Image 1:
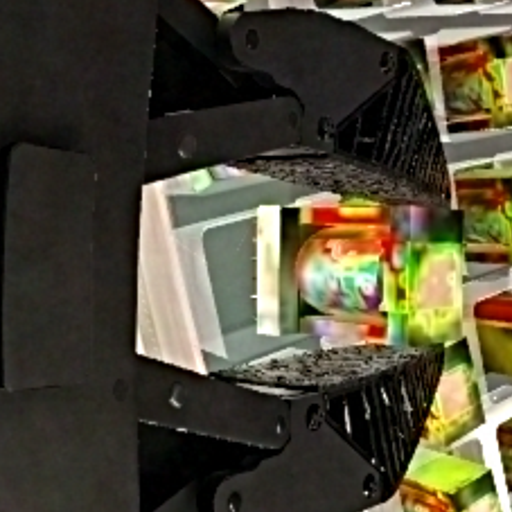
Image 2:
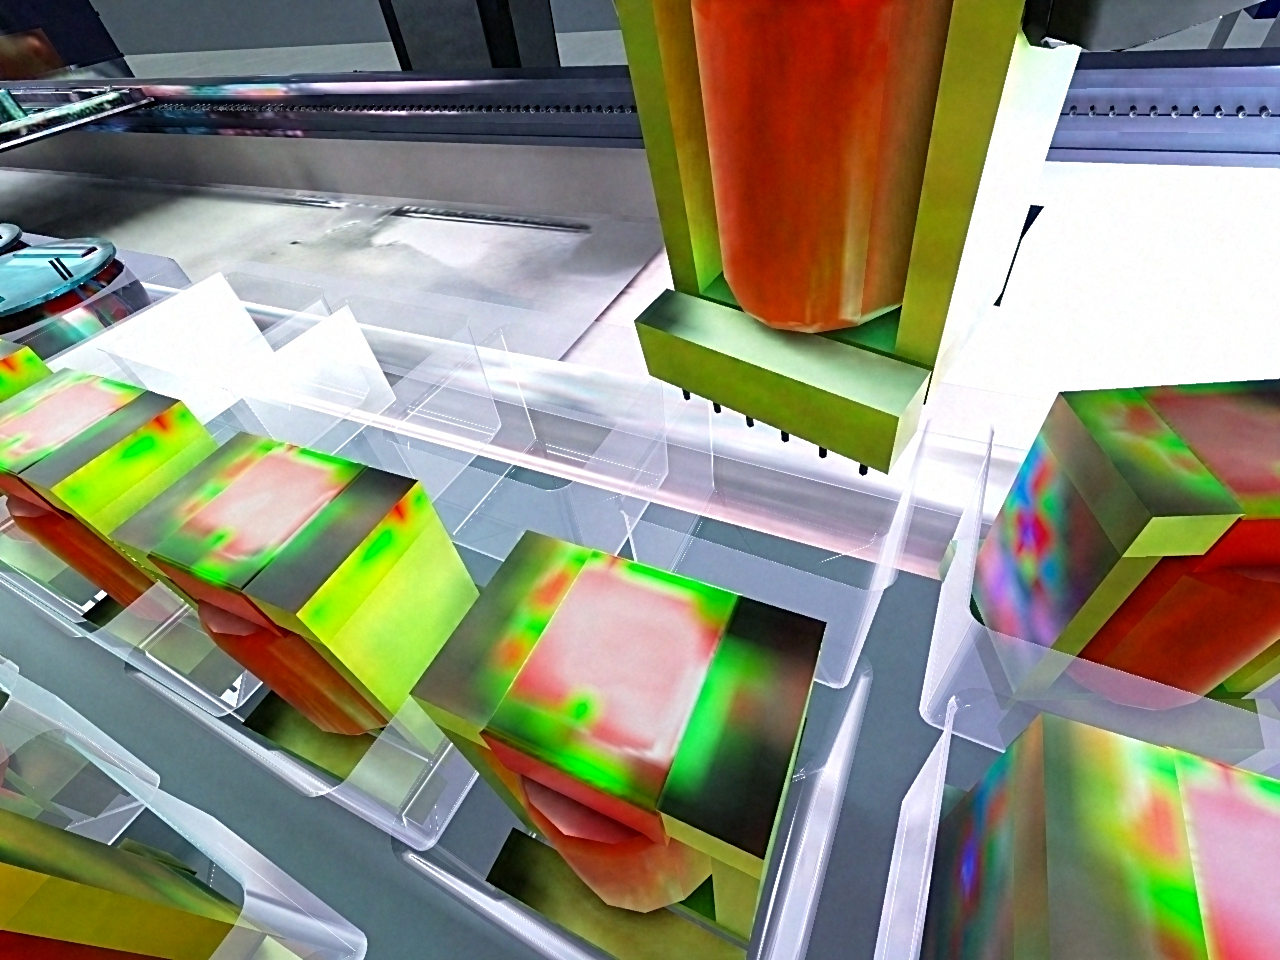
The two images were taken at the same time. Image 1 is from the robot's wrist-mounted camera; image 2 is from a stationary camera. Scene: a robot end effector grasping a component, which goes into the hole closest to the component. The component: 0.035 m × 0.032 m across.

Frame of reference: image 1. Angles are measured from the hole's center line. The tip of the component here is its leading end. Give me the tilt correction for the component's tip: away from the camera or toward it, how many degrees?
Away from the camera, 10°
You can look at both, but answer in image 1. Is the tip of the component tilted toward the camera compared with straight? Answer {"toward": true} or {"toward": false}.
{"toward": true}
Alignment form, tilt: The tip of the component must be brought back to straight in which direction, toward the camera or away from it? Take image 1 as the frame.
The tip must be brought back 10° away from the camera.
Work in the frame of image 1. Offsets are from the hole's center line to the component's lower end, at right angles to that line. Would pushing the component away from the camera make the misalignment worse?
No
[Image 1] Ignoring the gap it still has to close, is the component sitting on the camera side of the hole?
Yes
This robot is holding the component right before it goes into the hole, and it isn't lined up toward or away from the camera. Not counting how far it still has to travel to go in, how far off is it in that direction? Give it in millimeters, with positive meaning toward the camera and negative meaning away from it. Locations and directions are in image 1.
+2.9 mm
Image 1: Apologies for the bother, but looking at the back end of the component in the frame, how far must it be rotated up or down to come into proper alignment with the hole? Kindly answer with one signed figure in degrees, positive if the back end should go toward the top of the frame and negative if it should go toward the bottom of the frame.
-2°
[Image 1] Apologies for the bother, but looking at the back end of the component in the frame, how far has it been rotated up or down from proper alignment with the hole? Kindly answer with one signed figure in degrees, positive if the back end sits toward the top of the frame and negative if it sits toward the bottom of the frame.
+2°
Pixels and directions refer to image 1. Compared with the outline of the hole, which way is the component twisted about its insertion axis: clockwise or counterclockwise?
It's twisted clockwise.
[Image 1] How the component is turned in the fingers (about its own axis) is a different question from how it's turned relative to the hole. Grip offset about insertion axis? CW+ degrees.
-2°
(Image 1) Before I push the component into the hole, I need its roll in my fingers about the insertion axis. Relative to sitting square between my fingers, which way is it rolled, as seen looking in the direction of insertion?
Counterclockwise
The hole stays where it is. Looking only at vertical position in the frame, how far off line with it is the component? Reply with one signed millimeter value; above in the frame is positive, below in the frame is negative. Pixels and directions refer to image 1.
+4.3 mm
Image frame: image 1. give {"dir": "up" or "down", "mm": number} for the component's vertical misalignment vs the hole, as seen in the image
{"dir": "up", "mm": 4.3}
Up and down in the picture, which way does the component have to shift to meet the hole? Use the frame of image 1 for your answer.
Down
